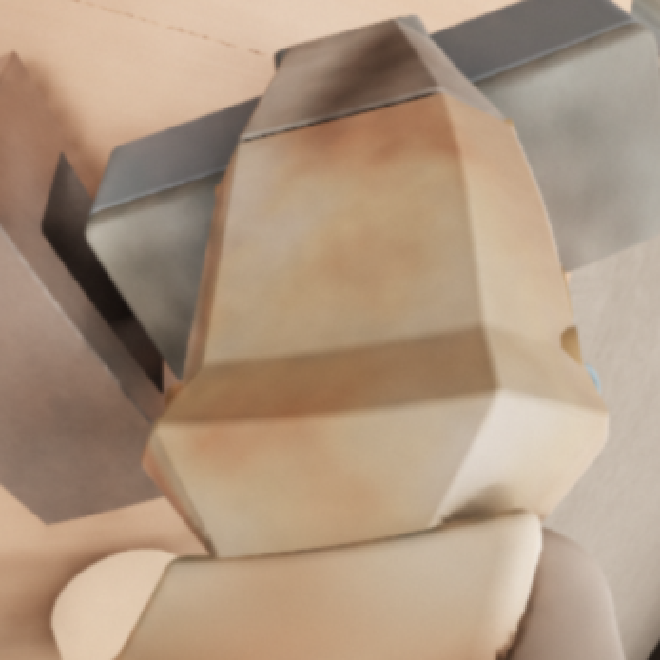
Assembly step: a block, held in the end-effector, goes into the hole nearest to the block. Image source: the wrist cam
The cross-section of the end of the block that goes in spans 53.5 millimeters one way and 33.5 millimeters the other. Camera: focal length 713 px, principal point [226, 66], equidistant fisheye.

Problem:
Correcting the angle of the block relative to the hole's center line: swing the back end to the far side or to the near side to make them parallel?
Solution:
Far side
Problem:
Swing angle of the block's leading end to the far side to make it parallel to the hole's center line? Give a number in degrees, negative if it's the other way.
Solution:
-5
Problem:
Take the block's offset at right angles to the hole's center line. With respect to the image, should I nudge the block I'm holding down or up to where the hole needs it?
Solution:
up
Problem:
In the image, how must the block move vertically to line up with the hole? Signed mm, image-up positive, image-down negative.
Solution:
+2.2 mm
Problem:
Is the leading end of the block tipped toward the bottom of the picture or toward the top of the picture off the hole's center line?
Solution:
Up
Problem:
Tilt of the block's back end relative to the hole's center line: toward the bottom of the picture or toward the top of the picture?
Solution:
Down
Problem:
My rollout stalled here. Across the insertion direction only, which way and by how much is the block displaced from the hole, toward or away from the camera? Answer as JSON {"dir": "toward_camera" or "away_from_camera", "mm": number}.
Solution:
{"dir": "away_from_camera", "mm": 5.9}
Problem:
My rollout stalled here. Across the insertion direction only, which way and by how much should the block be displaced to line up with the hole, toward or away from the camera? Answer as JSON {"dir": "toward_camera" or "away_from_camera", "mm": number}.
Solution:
{"dir": "toward_camera", "mm": 5.9}
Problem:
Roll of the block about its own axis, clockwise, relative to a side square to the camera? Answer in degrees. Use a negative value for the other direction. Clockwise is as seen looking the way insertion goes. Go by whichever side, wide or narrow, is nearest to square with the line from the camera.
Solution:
-36
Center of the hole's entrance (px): [110, 274]
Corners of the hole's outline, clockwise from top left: [61, 149], [162, 305], [163, 396], [39, 229]
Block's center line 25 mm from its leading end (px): [238, 244]
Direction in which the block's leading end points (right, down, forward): [-0.92, 0.33, 0.19]
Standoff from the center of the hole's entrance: 5.8 mm
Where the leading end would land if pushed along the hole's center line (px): [121, 279]
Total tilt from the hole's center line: 7°
